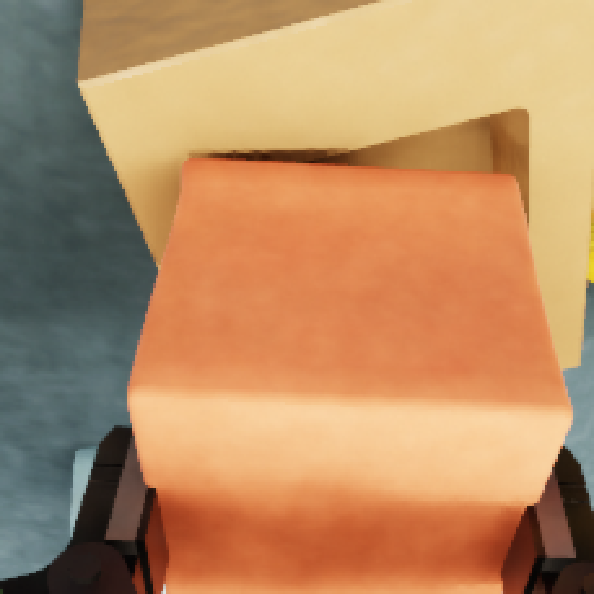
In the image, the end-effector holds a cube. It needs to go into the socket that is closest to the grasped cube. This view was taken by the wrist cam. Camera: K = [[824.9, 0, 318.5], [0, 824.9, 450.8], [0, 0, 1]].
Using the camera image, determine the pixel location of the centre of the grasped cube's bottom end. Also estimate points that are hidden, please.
(340, 294)

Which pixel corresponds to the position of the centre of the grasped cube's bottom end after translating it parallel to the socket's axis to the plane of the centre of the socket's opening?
(335, 274)

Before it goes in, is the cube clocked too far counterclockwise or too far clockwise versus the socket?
clockwise

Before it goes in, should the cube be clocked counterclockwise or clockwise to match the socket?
counterclockwise

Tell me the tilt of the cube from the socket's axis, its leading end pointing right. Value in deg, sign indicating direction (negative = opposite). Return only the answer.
9

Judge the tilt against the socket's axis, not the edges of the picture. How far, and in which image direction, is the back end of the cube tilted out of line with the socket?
9° to the left

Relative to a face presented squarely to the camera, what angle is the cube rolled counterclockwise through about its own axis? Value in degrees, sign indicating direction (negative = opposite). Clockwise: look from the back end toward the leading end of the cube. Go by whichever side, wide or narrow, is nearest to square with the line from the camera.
-3

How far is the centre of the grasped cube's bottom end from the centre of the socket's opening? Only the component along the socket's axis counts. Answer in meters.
0.0075 m

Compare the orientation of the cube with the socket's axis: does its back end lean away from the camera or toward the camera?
Toward

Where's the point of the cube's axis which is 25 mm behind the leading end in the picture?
(339, 366)

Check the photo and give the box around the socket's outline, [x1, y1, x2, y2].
[195, 104, 530, 409]

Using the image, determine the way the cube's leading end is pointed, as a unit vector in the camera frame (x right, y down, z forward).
[0.02, -0.76, 0.65]

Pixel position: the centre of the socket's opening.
(383, 279)

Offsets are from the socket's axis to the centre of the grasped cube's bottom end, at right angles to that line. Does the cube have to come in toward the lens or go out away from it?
out

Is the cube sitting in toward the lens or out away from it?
in

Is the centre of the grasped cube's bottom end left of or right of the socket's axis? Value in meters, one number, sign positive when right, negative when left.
-0.0110

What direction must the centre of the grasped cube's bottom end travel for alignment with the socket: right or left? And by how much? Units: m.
0.0110 m right
